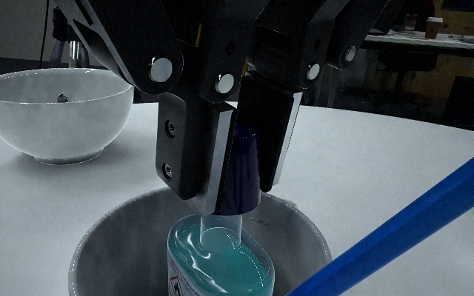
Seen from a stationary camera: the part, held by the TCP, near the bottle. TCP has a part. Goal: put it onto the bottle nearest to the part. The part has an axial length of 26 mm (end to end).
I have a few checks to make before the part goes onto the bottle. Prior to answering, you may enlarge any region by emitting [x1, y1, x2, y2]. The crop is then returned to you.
[170, 140, 300, 270]
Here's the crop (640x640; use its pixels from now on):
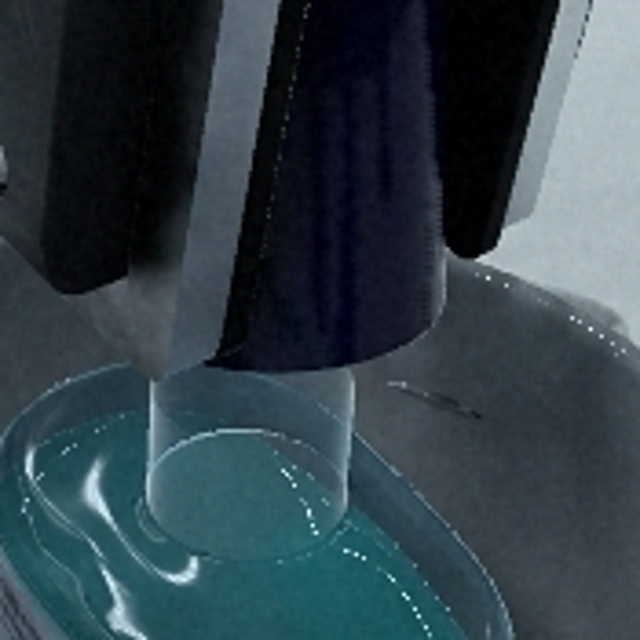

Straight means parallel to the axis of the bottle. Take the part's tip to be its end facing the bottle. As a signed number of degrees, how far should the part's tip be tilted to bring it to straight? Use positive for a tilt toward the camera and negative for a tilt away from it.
-7°

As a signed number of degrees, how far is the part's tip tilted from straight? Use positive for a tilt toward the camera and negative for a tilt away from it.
+7°

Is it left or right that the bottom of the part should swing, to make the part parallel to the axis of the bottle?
Left

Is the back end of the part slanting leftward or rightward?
It slants leftward.

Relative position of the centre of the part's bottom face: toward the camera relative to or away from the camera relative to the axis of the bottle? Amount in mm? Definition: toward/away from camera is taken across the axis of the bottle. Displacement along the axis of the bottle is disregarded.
0 mm

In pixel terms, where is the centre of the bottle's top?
(252, 491)

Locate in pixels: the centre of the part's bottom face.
(290, 302)

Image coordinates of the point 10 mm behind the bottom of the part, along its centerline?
(284, 173)

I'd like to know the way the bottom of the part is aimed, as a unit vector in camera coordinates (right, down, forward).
[0.03, 0.96, 0.29]

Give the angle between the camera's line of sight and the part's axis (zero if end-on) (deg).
64 deg

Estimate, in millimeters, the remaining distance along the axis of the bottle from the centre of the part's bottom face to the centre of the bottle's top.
17 mm

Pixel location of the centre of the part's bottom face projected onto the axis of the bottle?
(261, 300)

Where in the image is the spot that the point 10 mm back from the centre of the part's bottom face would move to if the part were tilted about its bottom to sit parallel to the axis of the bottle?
(297, 181)

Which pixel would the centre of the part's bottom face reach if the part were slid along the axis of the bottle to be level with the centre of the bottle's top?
(278, 493)
